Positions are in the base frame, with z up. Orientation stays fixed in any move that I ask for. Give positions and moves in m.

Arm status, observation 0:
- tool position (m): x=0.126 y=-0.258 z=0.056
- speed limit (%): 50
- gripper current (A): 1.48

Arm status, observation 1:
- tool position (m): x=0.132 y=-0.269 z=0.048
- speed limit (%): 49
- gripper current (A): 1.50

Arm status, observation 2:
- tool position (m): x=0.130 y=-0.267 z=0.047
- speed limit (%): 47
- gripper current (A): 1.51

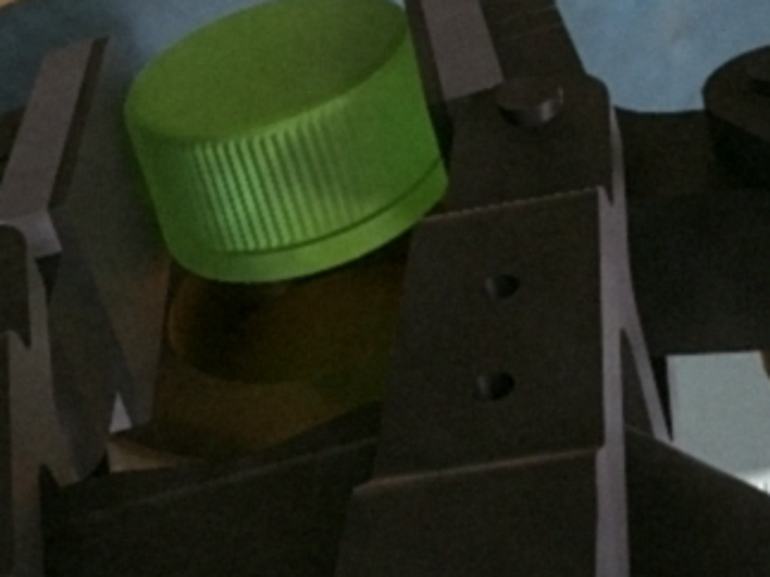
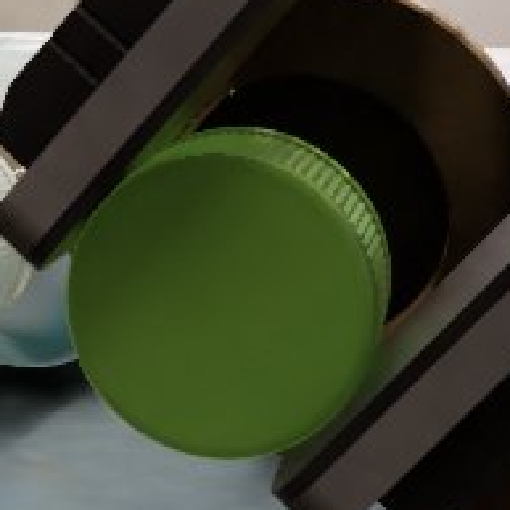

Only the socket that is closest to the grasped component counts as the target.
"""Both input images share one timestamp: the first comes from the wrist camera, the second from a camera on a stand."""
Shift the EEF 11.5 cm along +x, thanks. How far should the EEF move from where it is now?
x=0.115 y=0.000 z=0.000
